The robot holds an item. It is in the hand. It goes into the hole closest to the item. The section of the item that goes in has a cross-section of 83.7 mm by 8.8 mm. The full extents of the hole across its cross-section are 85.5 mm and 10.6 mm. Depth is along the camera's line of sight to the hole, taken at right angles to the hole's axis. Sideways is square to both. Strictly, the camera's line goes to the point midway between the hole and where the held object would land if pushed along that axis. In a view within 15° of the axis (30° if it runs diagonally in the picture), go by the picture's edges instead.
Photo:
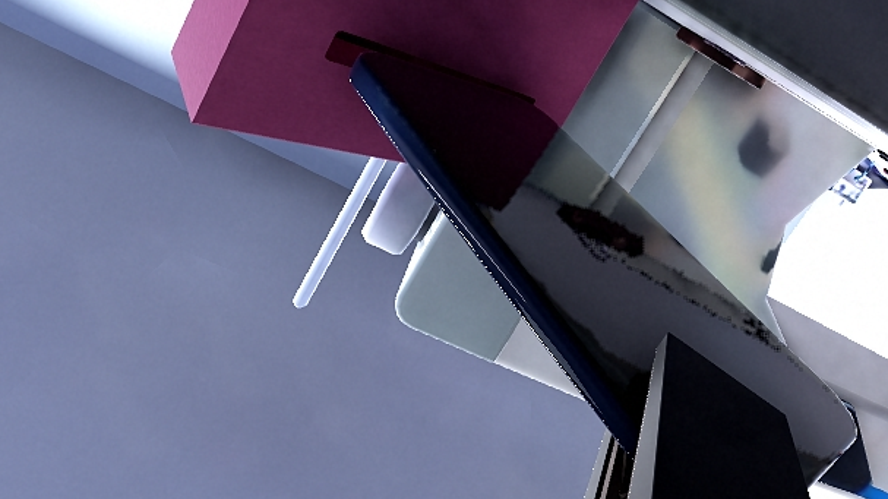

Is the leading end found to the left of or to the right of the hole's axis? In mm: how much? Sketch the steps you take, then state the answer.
Leading end at (450, 85), hole at (446, 82)
Gap along the axis ≈ 3.0 mm
Pushed straight in, it lands at (446, 81)
Its miss has a component of 0.9 px right
Scale that way ≈ 2.83 px/mm
Offset = 0.9 / 2.83 = 0.3 mm
Answer: right, 0.3 mm

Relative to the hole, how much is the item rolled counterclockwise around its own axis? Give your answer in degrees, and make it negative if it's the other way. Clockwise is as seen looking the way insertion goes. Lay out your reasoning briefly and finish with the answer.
Across its leading end, its midline runs from (444, 95) to (456, 75)
Matched to the hole, that would run from (444, 95) to (456, 75)
So it's rolled about 0°
Answer: 0

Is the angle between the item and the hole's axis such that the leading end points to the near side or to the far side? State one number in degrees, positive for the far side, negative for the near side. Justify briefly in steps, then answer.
Leading end at (450, 85)
50 mm back along its center line: (526, 168)
If it were straight, that would be at (522, 163)
The difference has a component of 6.2 px to the far side
At about 2.18 px/mm, that's 6.2 / 2.18 = 2.8 mm
Its tail end leans asin(2.8 / 50) = 3° that way, so its leading end points to the near side
Answer: -3

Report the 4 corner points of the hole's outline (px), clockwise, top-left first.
(337, 28), (536, 99), (524, 120), (322, 59)

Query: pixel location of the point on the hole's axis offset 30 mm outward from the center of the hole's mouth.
(485, 125)

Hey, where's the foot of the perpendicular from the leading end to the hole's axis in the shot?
(449, 86)

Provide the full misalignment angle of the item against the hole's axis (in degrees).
3°

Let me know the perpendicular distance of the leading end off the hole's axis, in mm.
0.3 mm
